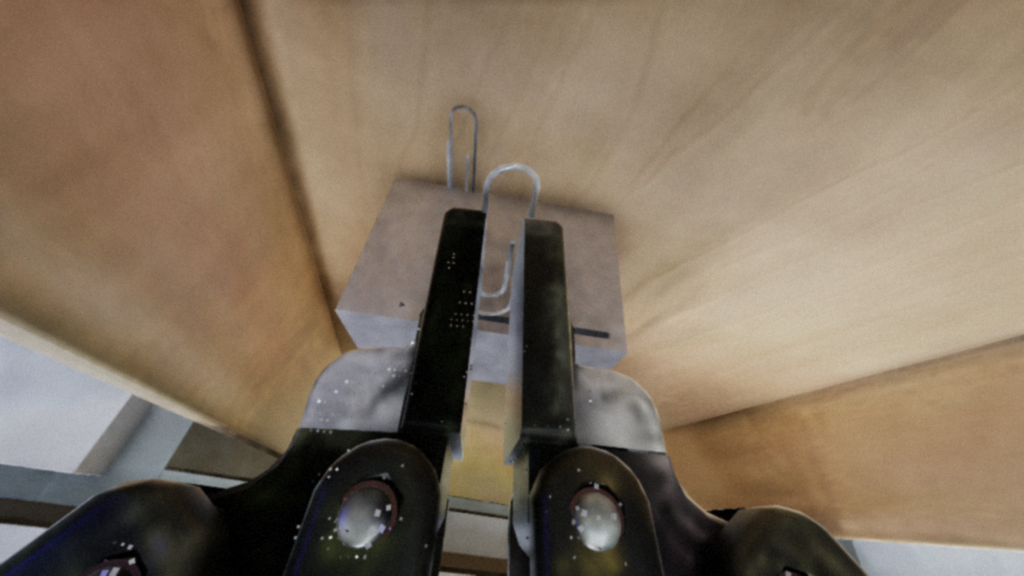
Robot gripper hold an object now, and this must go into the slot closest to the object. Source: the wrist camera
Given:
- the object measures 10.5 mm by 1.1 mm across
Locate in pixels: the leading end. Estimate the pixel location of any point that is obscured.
[491, 315]

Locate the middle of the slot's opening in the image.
[497, 319]

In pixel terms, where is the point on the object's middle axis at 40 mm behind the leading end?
[505, 208]

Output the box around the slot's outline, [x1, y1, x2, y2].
[477, 313, 516, 324]

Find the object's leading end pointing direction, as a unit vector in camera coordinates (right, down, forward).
[-0.11, 0.52, 0.85]

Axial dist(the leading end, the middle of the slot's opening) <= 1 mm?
No

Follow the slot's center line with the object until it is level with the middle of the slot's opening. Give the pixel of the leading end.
[488, 328]

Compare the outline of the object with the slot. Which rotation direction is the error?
Counterclockwise

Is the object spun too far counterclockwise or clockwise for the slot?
Counterclockwise

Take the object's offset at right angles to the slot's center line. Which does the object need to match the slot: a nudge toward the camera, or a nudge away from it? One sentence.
It needs a nudge away from the camera.

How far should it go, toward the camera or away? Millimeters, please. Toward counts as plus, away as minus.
-4 mm

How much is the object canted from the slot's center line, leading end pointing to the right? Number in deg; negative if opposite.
1

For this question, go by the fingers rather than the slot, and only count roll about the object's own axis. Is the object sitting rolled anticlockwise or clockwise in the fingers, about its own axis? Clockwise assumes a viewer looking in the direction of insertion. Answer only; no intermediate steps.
Anticlockwise

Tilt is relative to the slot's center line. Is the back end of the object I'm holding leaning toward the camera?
Yes.

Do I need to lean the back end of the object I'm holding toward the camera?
No.
